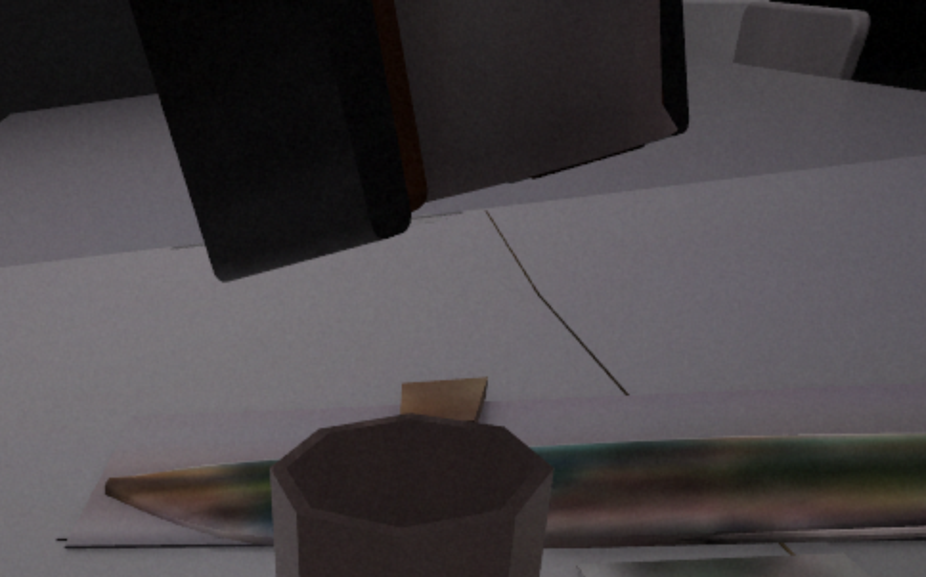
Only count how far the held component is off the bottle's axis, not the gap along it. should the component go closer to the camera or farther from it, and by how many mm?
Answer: closer to the camera, 7 mm

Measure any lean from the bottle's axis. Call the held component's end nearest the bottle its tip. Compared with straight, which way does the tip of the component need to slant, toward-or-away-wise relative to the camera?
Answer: Away from the camera

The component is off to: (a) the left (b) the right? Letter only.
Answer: b

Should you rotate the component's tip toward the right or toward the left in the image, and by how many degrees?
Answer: Toward the left, 9.3°

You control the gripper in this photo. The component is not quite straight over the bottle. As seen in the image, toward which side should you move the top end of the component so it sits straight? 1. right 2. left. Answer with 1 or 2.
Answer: 1
